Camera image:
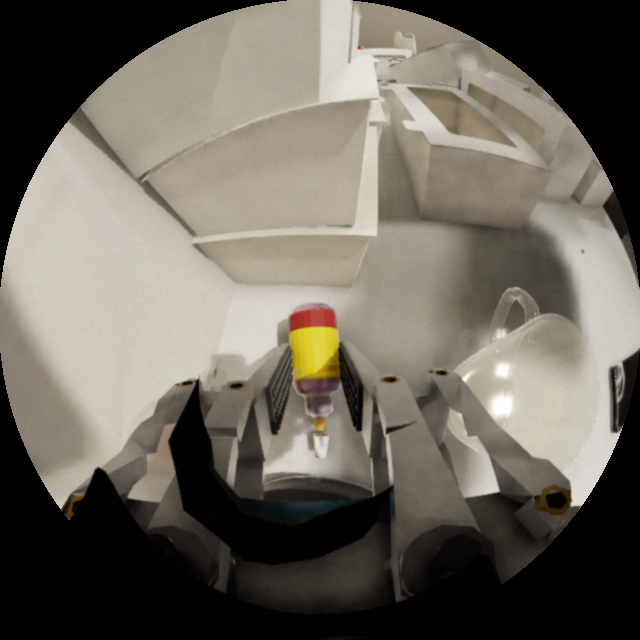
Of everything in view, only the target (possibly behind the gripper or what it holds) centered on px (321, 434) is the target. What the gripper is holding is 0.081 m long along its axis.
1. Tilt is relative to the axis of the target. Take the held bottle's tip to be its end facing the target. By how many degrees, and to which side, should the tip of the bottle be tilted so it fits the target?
5° to the left

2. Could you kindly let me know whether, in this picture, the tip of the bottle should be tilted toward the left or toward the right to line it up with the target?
The tip should be tilted toward the left.
